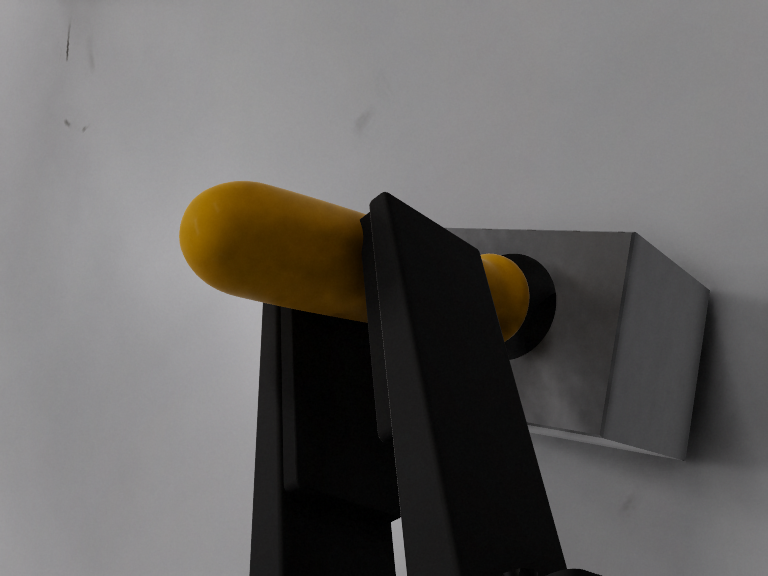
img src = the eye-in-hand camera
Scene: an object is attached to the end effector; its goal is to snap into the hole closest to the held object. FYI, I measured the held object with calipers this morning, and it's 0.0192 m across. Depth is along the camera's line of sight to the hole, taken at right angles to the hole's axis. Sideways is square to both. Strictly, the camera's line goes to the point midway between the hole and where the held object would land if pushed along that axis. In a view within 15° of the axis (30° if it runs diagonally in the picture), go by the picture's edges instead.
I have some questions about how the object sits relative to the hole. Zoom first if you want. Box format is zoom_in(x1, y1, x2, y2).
zoom_in(160, 80, 620, 540)
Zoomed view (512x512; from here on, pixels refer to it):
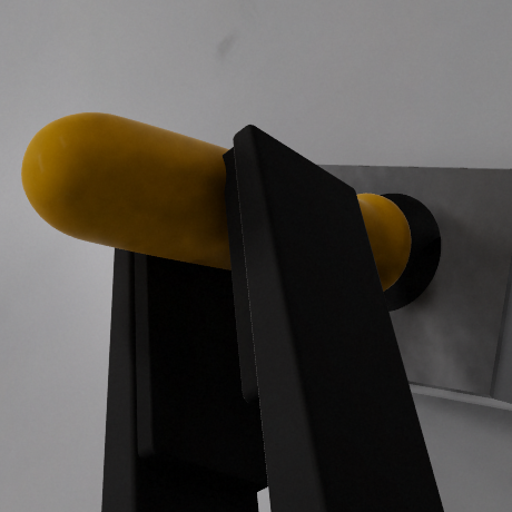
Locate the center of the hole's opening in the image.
(385, 252)
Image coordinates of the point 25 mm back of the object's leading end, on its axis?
(286, 225)
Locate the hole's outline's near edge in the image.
(434, 275)
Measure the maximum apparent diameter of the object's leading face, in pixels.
103
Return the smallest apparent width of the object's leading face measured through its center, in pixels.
84
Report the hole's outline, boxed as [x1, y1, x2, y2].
[332, 193, 440, 312]
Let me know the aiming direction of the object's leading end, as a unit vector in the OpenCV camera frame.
[0.66, 0.15, 0.74]
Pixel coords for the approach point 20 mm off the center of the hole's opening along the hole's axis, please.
(329, 226)
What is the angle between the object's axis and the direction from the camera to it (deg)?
35
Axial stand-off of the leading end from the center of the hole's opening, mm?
5.3 mm
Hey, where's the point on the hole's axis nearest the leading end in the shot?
(371, 245)
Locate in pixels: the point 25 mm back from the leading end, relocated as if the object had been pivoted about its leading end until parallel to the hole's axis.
(295, 212)
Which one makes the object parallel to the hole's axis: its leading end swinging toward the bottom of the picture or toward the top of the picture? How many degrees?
6° down
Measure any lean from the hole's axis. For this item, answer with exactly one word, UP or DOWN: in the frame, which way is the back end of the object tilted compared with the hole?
DOWN
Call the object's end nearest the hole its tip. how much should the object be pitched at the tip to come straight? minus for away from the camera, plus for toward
-2°
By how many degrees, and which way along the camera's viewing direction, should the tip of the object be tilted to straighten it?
2° away from the camera
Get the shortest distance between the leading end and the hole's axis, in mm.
0.3
